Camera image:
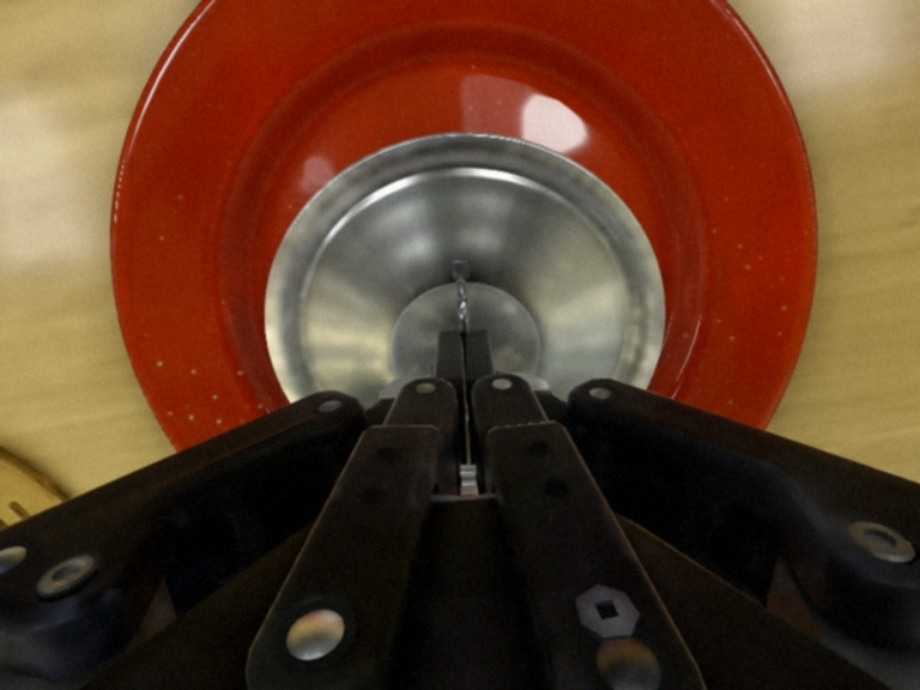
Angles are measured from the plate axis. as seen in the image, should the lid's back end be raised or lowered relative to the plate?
it should be raised.
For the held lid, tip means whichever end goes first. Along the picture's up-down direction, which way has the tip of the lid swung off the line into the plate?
Upward
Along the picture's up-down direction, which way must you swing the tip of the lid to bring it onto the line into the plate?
Downward
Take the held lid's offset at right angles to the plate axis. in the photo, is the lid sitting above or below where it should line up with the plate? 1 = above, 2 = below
2
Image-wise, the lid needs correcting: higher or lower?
Higher
